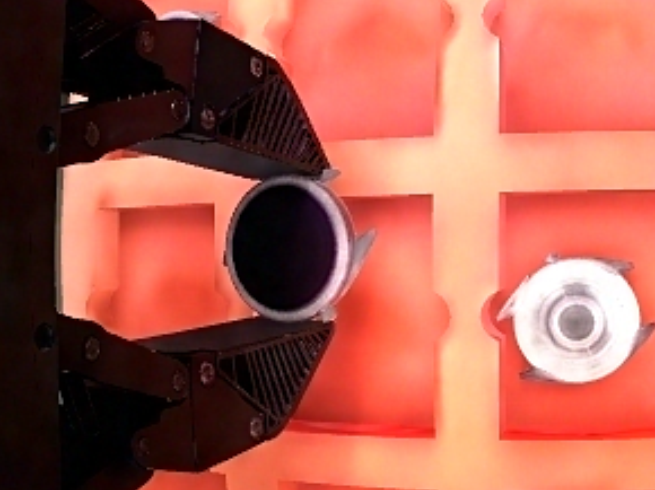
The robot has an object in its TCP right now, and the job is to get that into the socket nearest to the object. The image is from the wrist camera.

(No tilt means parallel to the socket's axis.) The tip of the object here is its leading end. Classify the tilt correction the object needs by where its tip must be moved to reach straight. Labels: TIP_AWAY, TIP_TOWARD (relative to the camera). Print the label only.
TIP_AWAY
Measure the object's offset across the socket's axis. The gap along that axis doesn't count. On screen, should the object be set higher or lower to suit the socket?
lower
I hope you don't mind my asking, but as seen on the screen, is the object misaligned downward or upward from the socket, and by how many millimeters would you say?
Upward, 23.7 mm
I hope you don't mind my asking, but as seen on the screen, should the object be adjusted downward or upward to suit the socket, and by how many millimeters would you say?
Downward, 23.7 mm
